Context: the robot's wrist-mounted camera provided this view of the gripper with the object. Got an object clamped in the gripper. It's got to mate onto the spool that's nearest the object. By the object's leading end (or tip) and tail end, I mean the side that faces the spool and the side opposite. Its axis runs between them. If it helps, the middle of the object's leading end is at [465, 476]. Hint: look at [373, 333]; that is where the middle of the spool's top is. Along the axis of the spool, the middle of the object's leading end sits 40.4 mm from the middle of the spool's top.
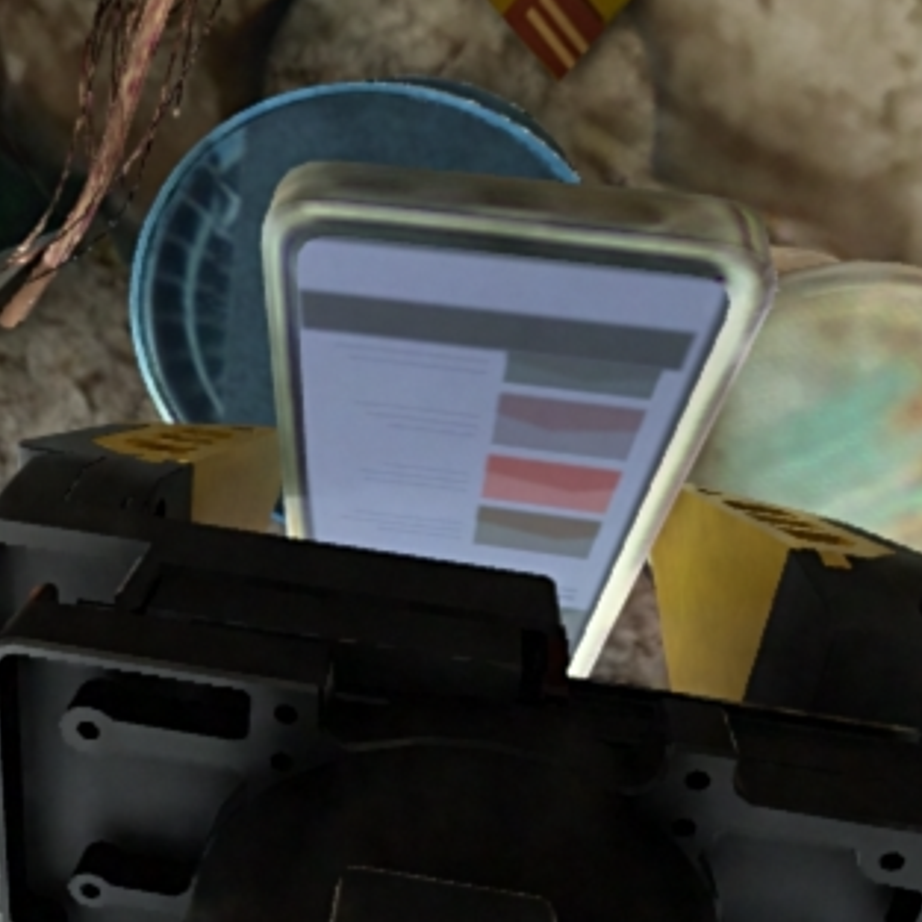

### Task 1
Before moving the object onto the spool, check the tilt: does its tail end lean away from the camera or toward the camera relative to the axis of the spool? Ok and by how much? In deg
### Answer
away, 26 deg

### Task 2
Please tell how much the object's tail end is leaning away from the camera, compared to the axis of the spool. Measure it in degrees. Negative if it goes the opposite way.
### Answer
+26

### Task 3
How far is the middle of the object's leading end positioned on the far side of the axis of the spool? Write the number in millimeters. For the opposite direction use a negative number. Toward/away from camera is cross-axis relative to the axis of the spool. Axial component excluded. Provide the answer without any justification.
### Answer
+12

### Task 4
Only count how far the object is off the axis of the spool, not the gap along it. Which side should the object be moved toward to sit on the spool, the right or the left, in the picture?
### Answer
left

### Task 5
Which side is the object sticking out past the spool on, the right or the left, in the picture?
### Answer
right

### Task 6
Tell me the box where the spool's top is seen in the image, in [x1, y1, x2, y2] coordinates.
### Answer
[142, 93, 614, 532]

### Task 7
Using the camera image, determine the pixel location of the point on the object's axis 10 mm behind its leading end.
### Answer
[461, 515]

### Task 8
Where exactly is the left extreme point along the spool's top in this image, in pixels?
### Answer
[142, 282]

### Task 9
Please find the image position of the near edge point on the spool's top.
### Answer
[419, 92]

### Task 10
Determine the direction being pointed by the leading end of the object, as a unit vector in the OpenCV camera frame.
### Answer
[0.14, -0.72, 0.68]

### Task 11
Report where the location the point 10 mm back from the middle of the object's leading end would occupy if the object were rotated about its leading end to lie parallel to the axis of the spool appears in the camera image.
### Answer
[464, 500]

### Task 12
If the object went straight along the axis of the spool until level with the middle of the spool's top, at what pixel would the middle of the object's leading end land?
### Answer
[472, 397]
